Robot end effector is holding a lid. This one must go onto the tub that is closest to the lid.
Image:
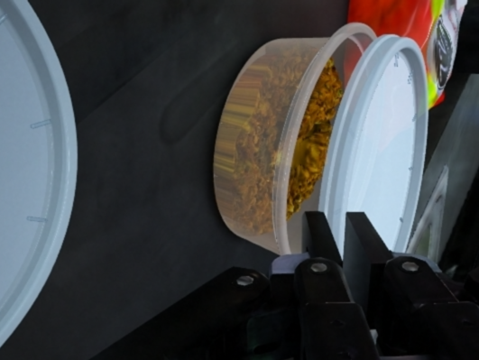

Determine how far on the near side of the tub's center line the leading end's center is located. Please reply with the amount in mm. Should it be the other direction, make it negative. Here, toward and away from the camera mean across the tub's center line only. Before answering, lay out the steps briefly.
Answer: Leading end at x=373, y=184, tub at x=342, y=158
Gap along the axis ≈ 20.8 mm
Pushed straight on, it lands at x=328, y=173
Its miss has a component of 10.0 px to the near side
Scale that way ≈ 0.74 px/mm
Offset = 10.0 / 0.74 = 13.5 mm
Final answer: 13.5

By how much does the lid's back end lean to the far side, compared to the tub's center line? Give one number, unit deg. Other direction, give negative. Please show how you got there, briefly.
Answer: If it were straight, the lid would be seen about 75° from end-on
It's seen about 74° from end-on
Its back end leans 75 - 74 = 1° to the near side, so its leading end points to the far side
Final answer: -1

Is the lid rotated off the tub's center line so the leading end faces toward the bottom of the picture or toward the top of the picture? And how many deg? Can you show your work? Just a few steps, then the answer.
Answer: Leading end at x=373, y=184
10 mm back along its center line: x=397, y=187
If it were straight, that would be at x=396, y=190
The difference has a component of 2.2 px toward the top of the picture
At about 2.43 px/mm, that's 2.2 / 2.43 = 0.9 mm
Its back end leans asin(0.9 / 10) = 5° that way, so its leading end points toward the bottom of the picture
Final answer: Down, 5°

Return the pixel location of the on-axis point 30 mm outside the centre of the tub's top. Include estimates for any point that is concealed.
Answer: x=406, y=173

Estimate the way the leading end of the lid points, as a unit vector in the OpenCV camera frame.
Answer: [-0.85, -0.18, 0.49]
